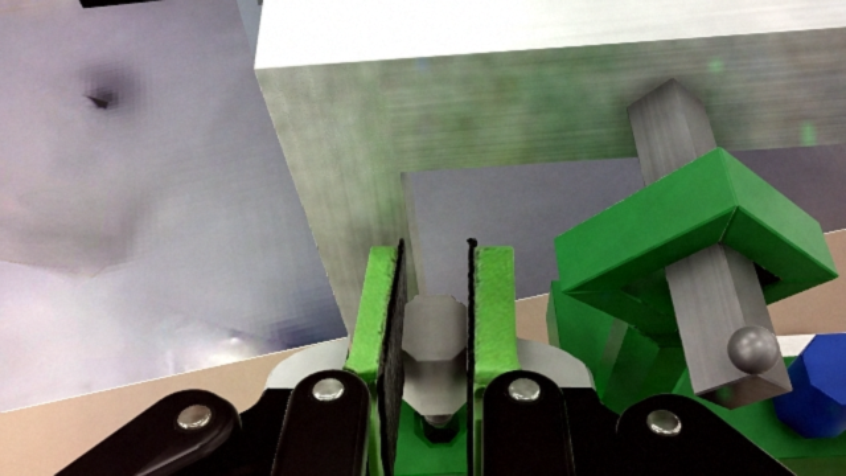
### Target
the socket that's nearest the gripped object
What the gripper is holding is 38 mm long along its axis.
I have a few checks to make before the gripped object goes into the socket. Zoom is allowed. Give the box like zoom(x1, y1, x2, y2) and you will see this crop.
zoom(370, 336, 510, 476)
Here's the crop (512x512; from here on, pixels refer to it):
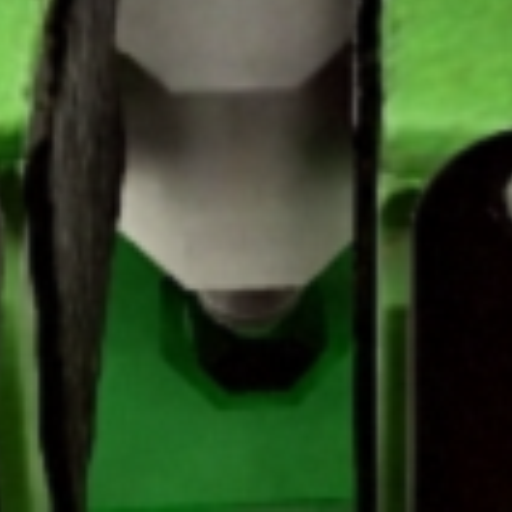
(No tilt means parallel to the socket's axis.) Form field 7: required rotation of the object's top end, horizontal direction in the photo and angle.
Left, 3°
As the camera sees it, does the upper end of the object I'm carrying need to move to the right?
No
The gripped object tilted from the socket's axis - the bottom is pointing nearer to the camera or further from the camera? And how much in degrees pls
9 degrees nearer
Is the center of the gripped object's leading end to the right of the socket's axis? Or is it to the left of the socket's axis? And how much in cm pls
0.01 cm left
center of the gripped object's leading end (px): (251, 310)
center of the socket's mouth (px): (254, 315)
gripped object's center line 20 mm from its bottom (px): (242, 142)
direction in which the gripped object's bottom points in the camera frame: [0.04, 0.67, 0.74]
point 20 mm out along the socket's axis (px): (236, 198)
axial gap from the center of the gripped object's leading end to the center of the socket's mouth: 0.08 cm
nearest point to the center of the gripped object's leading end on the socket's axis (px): (253, 311)
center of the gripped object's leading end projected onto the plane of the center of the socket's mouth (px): (252, 314)
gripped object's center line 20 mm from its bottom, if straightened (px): (233, 192)
